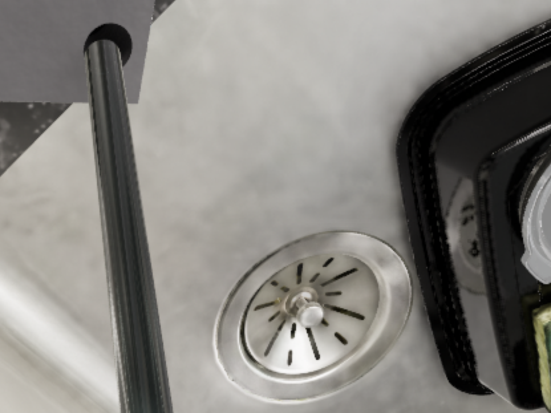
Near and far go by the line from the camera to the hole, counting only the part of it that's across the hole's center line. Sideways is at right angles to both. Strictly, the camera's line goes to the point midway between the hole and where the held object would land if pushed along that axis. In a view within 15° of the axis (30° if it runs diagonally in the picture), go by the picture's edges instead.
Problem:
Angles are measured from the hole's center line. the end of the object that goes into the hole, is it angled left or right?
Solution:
right

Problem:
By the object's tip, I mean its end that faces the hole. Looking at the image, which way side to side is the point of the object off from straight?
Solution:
Right

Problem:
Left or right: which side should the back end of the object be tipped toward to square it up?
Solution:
Right

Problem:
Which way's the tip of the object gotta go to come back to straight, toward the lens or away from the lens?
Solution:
Away

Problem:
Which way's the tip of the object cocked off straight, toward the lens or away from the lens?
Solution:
Toward

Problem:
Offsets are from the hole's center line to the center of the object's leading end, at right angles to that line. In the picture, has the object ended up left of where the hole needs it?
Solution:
Yes

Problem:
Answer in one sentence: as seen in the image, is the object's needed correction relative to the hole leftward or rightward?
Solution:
Its needed correction is rightward.
